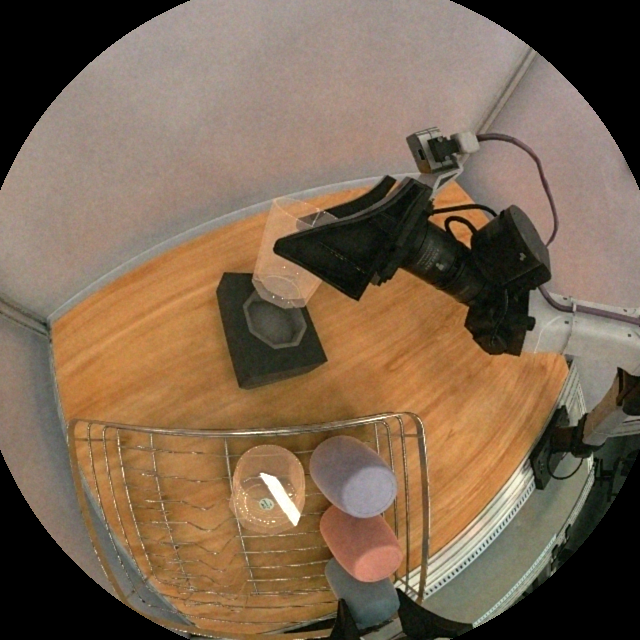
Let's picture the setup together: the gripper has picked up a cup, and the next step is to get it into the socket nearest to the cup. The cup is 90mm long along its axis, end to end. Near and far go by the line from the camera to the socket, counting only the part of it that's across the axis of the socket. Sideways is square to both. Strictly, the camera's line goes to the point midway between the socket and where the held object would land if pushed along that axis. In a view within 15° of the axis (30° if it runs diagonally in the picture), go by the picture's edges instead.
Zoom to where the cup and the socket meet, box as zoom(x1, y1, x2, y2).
zoom(180, 160, 370, 350)
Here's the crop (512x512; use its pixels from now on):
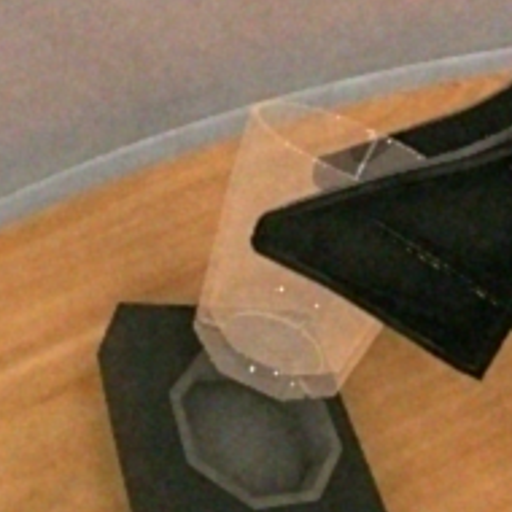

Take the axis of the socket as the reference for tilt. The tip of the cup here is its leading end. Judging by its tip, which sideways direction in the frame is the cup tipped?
Right

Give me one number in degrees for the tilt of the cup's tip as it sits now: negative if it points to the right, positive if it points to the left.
-13°

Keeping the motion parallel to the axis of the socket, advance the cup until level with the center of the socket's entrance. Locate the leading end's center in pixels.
[246, 380]

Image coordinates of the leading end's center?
[272, 347]

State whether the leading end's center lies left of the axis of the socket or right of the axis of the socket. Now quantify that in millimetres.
16.0 mm left

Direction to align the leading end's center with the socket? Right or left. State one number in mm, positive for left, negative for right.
-16.0

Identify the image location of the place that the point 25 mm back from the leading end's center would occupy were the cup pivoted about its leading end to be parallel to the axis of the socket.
[301, 310]

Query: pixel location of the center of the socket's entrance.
[259, 422]

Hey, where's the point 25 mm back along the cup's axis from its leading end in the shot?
[294, 298]

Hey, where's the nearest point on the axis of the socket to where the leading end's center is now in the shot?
[287, 391]

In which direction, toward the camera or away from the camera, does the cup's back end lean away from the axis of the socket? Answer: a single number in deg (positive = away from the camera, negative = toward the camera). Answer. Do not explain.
10

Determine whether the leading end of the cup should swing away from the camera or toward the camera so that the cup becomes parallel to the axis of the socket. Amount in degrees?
10 deg away

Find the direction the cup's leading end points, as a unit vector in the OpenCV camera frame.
[-0.43, 0.70, 0.57]

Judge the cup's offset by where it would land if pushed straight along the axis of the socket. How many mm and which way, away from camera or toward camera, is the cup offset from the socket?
13.6 mm away from the camera.

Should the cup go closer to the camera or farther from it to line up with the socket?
Closer

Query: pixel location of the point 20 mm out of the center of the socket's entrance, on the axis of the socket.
[281, 397]
